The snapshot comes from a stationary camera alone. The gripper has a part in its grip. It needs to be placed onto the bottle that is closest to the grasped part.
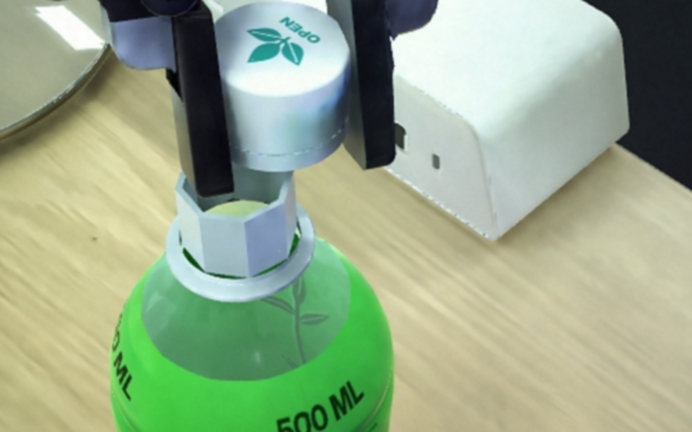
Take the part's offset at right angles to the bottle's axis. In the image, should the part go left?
Yes
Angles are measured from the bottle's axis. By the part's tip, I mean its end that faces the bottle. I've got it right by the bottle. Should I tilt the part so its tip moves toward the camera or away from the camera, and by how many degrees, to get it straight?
Tip away from the camera, 2°
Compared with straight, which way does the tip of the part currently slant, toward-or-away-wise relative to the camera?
Toward the camera
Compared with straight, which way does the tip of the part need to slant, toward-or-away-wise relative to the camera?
Away from the camera
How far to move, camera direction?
8.5 mm toward the camera.
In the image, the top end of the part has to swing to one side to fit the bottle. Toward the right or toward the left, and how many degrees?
Toward the left, 3°
